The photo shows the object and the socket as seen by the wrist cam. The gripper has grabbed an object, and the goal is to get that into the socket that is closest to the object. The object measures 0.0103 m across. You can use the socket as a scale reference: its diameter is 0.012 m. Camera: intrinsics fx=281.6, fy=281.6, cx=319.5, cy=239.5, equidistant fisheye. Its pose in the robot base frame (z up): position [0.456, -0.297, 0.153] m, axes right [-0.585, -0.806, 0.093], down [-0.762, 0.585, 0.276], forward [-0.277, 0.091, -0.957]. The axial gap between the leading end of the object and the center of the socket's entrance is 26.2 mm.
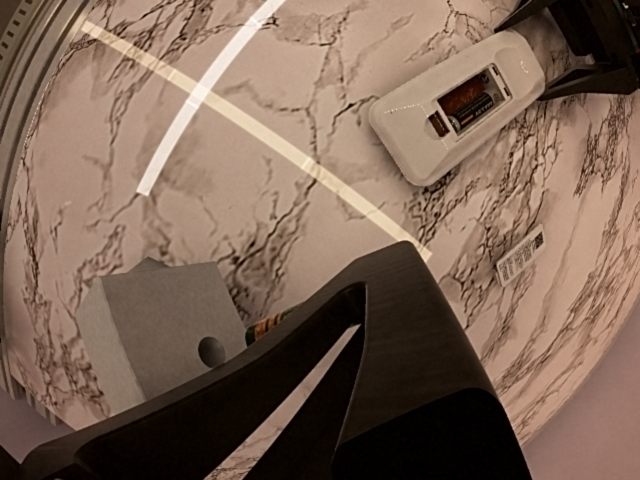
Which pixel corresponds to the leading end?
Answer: (256, 342)
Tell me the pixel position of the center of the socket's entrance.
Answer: (212, 352)
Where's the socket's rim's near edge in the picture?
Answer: (199, 357)
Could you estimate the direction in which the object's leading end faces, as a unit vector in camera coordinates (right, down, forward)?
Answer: [-0.79, 0.46, 0.40]
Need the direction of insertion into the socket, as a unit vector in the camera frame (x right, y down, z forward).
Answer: [-0.80, 0.48, 0.37]
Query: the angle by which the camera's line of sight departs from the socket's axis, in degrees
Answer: 38.1°
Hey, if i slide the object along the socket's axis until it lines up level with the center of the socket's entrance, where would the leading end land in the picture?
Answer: (205, 361)
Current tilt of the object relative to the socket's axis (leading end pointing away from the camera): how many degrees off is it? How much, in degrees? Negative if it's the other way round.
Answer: +1.3
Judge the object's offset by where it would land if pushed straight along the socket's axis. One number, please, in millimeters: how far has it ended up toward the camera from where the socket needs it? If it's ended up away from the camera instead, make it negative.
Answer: +4 mm
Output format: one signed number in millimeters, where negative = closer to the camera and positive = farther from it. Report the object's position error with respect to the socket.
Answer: -4
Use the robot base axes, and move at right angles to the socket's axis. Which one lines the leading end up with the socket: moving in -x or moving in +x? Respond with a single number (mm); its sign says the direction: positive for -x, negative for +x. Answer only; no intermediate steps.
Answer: 0
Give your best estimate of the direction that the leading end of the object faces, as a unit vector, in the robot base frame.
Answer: [0.00, 0.95, -0.32]
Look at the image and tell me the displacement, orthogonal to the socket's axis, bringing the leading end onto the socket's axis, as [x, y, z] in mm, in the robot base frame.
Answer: [-0.4, -1.4, -4.6]
